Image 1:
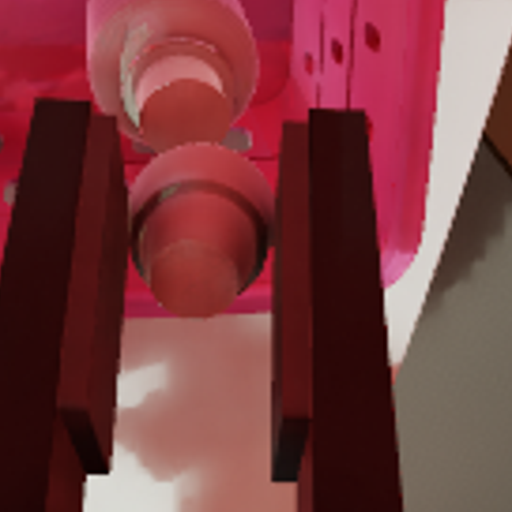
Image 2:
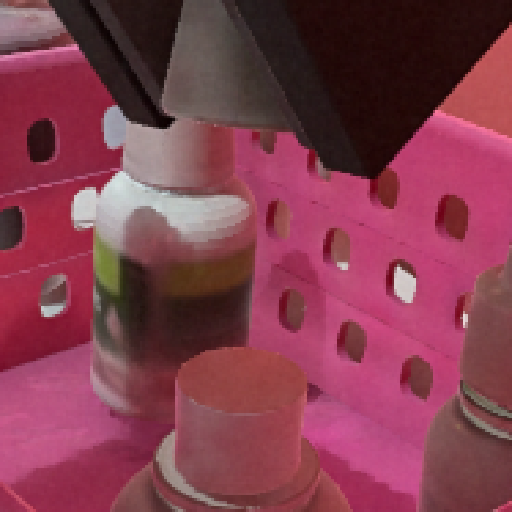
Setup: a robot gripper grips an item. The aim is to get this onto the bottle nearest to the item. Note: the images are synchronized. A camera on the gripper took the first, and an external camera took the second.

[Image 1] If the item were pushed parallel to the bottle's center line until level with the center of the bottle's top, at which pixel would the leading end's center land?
(182, 119)

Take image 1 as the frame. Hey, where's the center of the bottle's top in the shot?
(184, 120)

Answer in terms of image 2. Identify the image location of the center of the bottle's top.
(242, 378)

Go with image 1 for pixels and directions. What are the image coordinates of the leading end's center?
(202, 212)

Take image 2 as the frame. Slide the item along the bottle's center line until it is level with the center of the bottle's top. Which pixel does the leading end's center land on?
(241, 376)

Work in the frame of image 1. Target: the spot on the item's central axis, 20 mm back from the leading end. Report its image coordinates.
(196, 268)

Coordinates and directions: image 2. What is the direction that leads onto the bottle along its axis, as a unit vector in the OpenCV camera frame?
[-0.09, 0.94, 0.34]

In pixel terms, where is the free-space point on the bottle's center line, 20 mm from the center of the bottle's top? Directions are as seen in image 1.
(197, 179)

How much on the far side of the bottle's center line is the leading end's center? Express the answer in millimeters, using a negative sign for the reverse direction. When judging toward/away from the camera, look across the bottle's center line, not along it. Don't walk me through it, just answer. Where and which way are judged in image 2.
+0.3

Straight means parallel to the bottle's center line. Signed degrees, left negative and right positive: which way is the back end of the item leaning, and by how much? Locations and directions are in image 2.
+3°

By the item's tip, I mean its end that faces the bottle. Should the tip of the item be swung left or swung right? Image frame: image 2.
It should be swung right.

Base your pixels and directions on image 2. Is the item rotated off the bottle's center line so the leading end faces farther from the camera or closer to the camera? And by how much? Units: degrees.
closer, 13°

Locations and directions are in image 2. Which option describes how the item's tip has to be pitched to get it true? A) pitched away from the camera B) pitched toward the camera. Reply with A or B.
A

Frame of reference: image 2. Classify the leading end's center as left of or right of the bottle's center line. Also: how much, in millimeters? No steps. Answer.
left, 0.1 mm

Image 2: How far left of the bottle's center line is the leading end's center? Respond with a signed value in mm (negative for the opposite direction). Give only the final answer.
+0.1

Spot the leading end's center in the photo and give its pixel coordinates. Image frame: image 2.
(257, 121)

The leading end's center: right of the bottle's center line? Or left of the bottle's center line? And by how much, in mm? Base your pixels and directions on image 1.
left, 0.3 mm
